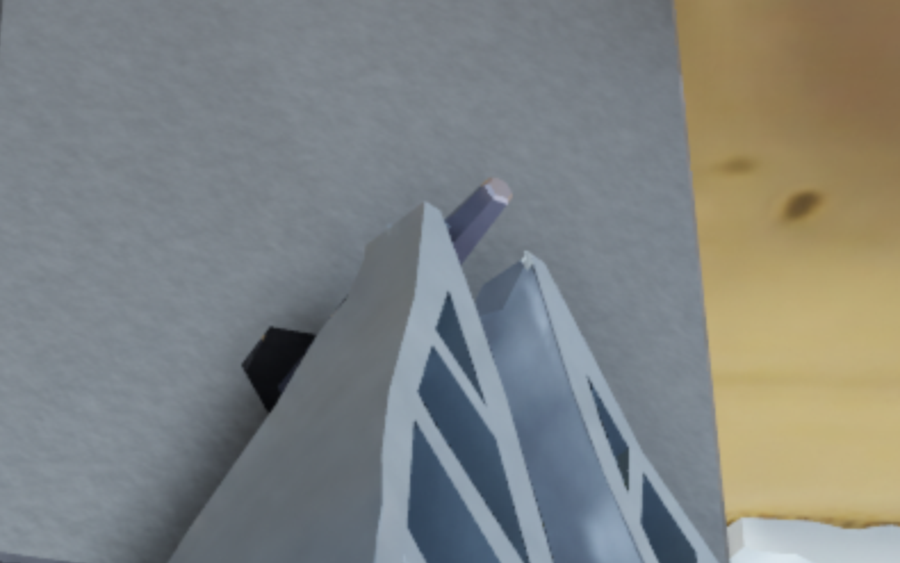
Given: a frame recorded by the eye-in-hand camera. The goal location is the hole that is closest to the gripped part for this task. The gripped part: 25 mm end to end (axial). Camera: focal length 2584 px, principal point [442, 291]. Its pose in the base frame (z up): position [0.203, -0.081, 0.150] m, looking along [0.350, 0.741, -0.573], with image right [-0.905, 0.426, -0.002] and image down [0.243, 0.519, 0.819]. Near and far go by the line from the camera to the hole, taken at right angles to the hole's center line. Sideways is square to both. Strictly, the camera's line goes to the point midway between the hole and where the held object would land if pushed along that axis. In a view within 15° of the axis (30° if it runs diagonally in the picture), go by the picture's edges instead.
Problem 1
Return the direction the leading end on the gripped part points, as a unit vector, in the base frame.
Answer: [0.80, 0.59, 0.12]
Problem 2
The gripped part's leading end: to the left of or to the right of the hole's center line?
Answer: Right
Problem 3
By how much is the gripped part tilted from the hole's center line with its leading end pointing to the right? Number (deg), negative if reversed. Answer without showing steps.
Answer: -5
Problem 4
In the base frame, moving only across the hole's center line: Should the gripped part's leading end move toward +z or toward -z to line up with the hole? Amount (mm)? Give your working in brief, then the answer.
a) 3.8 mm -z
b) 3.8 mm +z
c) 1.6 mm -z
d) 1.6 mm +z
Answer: Move to the right ≈ -2.5 mm, along [-0.65, 0.65, 0.39]
Move away from the viewer ≈ 3.1 mm, along [-0.28, 0.28, -0.92]
z: -2.5 × 0.39 + 3.1 × -0.92 = -3.8 mm
Answer: a
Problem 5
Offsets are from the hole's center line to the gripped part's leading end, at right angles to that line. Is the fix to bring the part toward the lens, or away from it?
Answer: Away from the lens, 3.1 mm.
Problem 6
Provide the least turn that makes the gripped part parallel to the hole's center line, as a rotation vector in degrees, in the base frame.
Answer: [-5, 5, 9]
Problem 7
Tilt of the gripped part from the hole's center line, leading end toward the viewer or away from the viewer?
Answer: Toward
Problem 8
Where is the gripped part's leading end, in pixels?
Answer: [319, 406]
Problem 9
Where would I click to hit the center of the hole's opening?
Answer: [297, 374]
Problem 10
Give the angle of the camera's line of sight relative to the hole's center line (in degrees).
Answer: 36°
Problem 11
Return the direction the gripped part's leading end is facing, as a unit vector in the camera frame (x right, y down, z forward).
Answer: [-0.47, 0.60, 0.65]
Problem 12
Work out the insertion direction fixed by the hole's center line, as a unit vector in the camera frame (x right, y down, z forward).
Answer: [-0.34, 0.54, 0.77]
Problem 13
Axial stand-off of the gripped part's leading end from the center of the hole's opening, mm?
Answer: 2.4 mm
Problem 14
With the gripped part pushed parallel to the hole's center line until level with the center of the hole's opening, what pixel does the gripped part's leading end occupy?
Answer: [309, 423]
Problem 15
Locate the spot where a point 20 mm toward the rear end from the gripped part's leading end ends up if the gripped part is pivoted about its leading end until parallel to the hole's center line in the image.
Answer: [414, 246]
